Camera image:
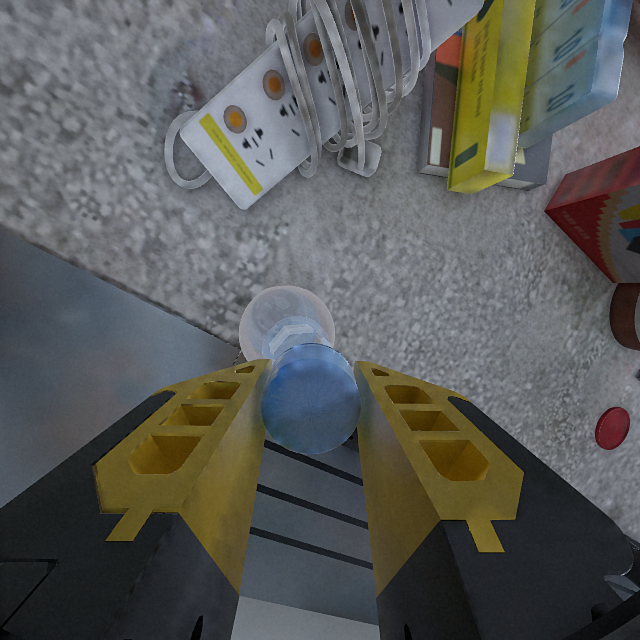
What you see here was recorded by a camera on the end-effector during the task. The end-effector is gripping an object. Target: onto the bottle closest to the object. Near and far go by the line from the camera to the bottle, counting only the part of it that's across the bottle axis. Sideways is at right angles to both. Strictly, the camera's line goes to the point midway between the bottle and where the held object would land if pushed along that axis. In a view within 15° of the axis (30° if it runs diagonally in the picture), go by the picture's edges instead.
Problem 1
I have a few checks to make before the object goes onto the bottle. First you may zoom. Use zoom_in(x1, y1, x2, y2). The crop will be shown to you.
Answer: zoom_in(220, 300, 400, 480)
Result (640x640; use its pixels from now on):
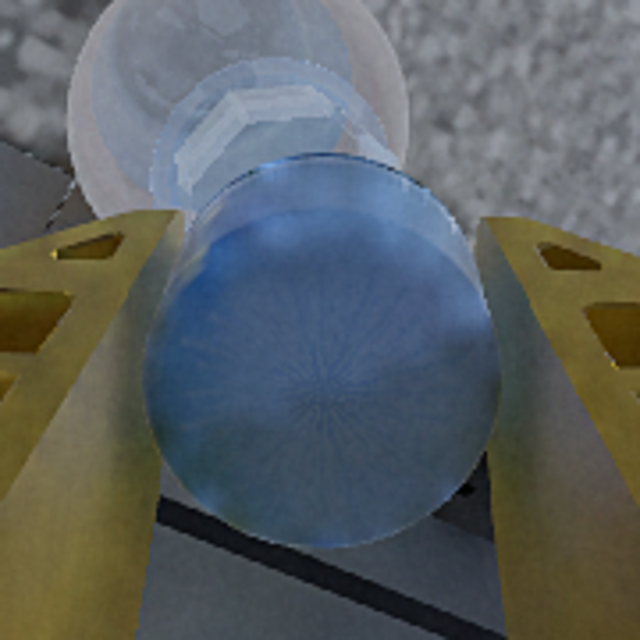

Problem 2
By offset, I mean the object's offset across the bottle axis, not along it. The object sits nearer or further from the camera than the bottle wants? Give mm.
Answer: Further, 6.9 mm.

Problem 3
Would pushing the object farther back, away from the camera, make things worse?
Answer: Yes

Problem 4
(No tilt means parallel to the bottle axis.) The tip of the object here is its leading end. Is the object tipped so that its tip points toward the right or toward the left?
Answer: Its tip points toward the right.
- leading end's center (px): [325, 298]
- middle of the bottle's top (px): [295, 216]
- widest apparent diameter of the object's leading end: 307 px
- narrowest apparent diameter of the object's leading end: 289 px
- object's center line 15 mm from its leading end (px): [322, 368]
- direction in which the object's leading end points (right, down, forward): [-0.02, -0.15, 0.99]
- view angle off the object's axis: 24°
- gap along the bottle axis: 7.6 mm
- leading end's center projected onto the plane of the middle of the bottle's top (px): [312, 274]
